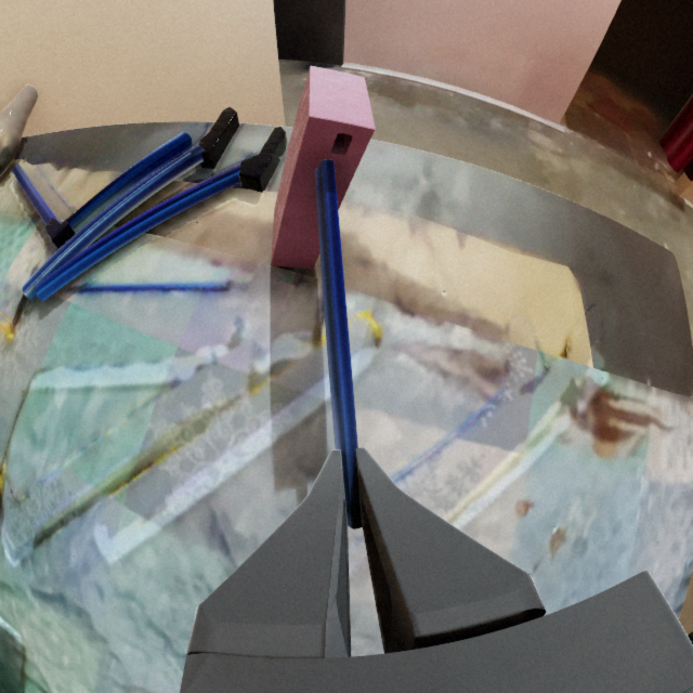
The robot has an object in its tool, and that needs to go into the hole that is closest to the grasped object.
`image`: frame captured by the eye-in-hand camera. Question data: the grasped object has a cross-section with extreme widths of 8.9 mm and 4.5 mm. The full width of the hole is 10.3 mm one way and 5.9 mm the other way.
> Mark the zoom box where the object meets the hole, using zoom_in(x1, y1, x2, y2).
zoom_in(260, 120, 390, 250)
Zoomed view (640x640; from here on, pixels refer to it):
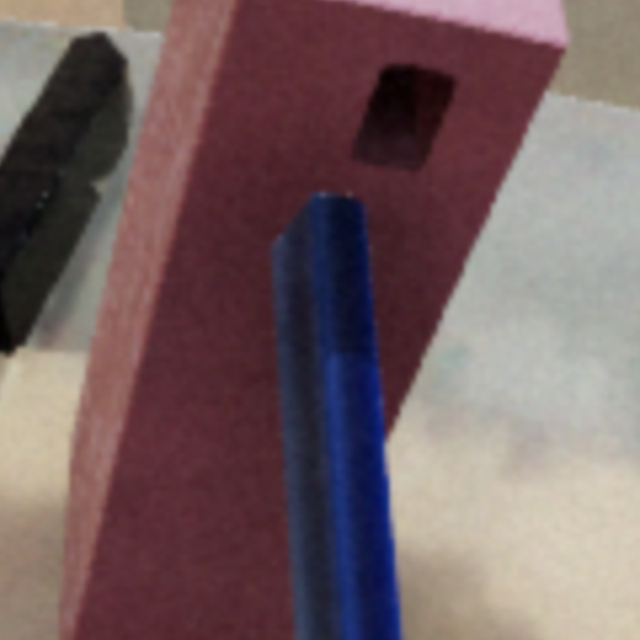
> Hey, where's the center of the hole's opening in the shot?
(403,118)
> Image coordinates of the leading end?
(317,224)
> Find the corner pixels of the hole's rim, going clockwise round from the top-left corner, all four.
(384,59), (461,75), (420,173), (347,160)
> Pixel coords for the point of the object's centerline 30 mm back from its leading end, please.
(343,573)
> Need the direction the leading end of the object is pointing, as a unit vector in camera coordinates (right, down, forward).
[-0.08, -0.99, 0.10]
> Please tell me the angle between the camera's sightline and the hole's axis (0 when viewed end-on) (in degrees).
38°
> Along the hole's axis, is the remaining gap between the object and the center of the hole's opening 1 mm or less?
No
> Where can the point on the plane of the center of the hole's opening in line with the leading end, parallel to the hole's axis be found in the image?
(316,187)
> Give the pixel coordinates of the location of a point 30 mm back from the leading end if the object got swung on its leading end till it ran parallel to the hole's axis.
(329,519)
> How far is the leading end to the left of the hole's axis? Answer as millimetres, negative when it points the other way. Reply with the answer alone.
+7
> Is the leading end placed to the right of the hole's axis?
No
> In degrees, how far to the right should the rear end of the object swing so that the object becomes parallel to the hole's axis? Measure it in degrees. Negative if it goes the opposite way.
-1
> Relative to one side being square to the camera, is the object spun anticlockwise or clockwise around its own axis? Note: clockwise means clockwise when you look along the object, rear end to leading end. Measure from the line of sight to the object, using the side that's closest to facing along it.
Clockwise
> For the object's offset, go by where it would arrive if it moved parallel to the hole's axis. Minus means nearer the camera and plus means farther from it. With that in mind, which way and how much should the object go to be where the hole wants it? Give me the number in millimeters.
-7 mm
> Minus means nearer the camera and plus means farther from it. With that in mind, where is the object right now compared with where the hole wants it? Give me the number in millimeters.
+7 mm
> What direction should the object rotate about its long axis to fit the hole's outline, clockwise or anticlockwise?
Anticlockwise
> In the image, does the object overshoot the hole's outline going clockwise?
Yes.
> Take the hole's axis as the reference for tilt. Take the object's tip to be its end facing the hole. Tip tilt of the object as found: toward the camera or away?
As found, the tip is tilted 14° toward the camera.
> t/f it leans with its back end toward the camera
false
